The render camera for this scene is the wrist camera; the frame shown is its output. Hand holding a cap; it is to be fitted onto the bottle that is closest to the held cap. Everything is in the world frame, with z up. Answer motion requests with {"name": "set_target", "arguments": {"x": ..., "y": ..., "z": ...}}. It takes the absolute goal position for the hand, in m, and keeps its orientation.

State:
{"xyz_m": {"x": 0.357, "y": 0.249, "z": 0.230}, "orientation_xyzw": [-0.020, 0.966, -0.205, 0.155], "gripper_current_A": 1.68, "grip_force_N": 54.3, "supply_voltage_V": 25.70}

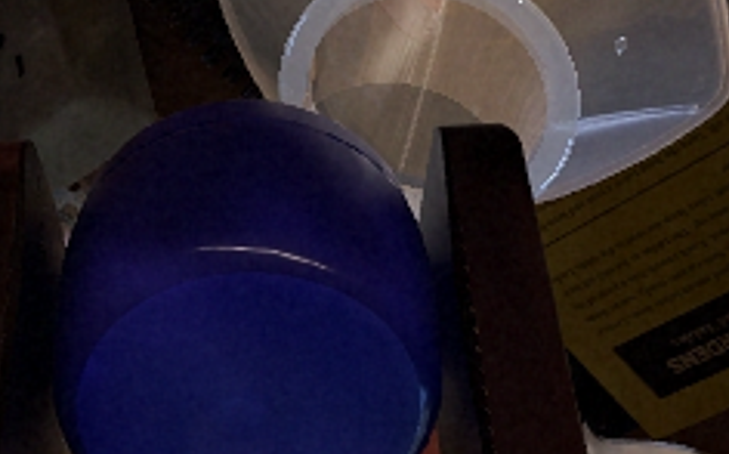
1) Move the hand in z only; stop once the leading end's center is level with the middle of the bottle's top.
{"name": "set_target", "arguments": {"x": 0.357, "y": 0.249, "z": 0.218}}
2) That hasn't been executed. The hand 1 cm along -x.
{"name": "set_target", "arguments": {"x": 0.347, "y": 0.249, "z": 0.230}}
